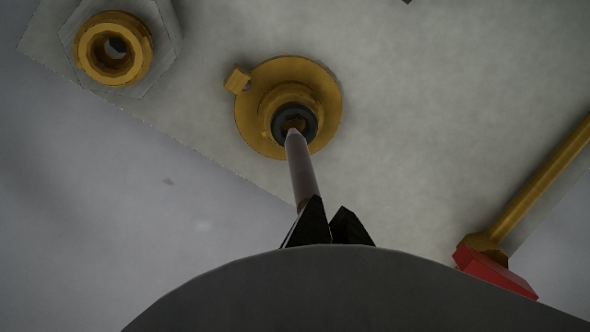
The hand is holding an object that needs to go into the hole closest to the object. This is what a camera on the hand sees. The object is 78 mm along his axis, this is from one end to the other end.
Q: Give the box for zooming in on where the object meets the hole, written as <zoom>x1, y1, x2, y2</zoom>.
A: <zoom>220, 80, 320, 180</zoom>
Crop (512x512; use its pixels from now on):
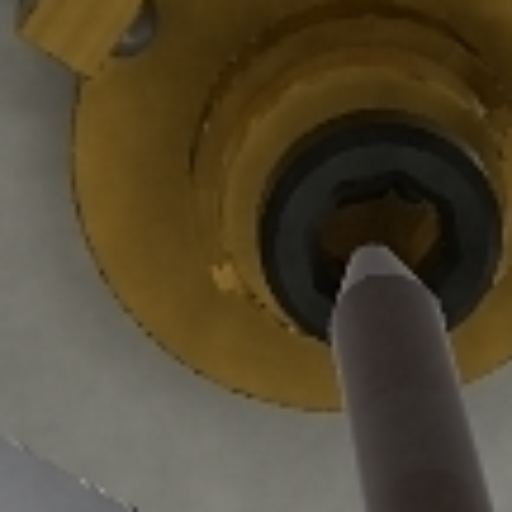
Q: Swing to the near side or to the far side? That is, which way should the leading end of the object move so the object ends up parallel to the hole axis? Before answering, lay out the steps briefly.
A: Leading end at (372, 265)
30 mm back along its center line: (413, 446)
If it were straight, that would be at (415, 432)
The difference has a component of 13.8 px to the far side
At about 14.66 px/mm, that's 13.8 / 14.66 = 0.9 mm
Its rear end leans asin(0.9 / 30) = 2° that way, so its leading end points to the near side
=> Far side
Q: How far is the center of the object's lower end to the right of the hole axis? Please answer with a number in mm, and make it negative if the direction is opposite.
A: -1.0
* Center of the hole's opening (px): (382, 245)
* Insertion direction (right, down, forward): [-0.09, -0.40, 0.91]
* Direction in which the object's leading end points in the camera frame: [-0.09, -0.43, 0.90]
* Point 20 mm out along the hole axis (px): (409, 347)
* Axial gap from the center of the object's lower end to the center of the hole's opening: 6.5 mm
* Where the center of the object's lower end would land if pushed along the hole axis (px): (364, 234)
